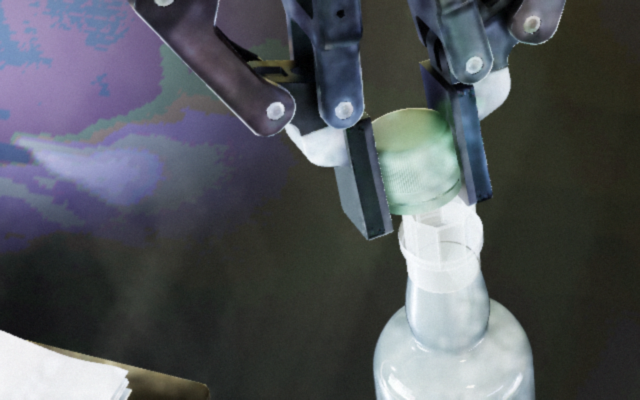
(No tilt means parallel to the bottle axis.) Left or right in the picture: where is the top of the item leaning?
Left
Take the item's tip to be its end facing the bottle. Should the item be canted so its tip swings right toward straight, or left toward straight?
Left
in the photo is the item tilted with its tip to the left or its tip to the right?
right
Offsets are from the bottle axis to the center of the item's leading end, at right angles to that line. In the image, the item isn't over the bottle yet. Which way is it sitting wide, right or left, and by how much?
Left, 5.3 mm
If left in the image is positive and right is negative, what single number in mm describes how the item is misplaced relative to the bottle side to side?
+5.3 mm
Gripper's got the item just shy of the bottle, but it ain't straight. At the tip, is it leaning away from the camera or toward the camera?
Toward
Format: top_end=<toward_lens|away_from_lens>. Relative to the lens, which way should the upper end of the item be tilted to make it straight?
top_end=toward_lens
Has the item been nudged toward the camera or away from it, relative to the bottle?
Toward it
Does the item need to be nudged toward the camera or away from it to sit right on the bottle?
Away from it
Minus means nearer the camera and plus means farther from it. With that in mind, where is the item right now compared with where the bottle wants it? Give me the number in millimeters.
-3.4 mm
